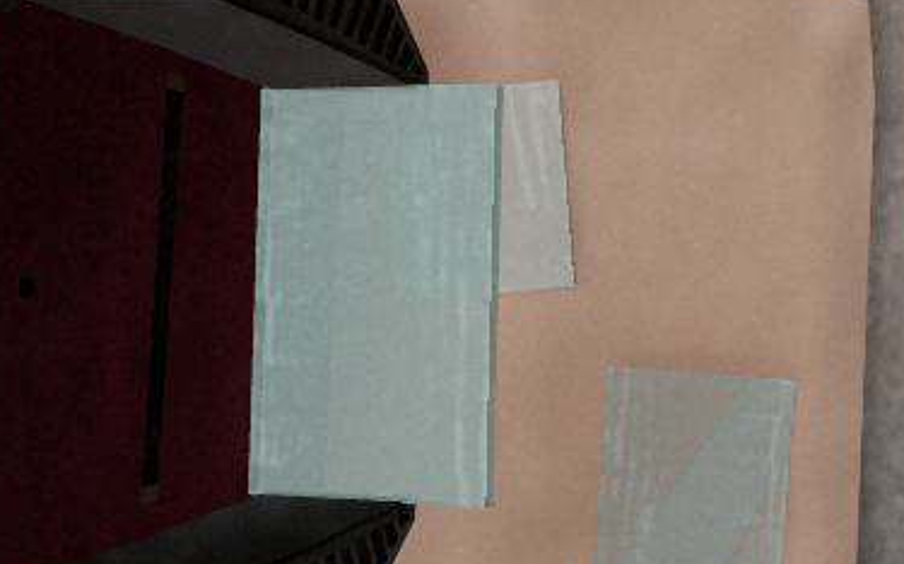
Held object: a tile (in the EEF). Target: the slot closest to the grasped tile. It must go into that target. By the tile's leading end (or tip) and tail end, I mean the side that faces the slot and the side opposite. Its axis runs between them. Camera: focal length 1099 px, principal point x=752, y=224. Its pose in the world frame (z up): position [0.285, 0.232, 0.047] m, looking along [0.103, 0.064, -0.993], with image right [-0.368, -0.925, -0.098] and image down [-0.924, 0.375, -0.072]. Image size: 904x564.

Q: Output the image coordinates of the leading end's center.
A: x=260, y=289
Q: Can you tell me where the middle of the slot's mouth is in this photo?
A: x=162, y=286
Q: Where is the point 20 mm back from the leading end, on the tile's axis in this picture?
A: x=363, y=291
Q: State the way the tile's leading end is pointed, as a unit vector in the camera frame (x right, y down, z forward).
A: [-0.98, -0.01, 0.19]
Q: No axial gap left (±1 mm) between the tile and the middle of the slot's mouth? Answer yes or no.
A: No
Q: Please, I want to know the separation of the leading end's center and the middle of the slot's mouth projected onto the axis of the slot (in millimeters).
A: 22.2
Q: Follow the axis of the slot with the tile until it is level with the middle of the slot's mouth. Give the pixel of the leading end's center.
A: x=143, y=284
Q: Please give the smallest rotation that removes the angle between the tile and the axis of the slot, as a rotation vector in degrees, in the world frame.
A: [5, -2, -1]
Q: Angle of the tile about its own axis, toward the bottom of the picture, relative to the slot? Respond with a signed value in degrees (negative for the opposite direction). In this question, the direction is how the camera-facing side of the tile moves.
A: +1
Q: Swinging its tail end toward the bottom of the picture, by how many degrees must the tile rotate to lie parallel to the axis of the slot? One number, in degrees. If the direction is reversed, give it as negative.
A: +1
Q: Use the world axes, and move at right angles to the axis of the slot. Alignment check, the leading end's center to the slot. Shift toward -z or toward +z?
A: -z
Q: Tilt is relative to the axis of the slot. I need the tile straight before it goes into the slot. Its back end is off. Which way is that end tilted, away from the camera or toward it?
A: Toward the camera.
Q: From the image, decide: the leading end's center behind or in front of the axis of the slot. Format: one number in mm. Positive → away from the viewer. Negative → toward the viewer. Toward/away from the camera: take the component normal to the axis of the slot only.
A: -5.6
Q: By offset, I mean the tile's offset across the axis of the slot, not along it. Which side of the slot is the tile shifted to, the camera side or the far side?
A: The camera side, 5.6 mm.
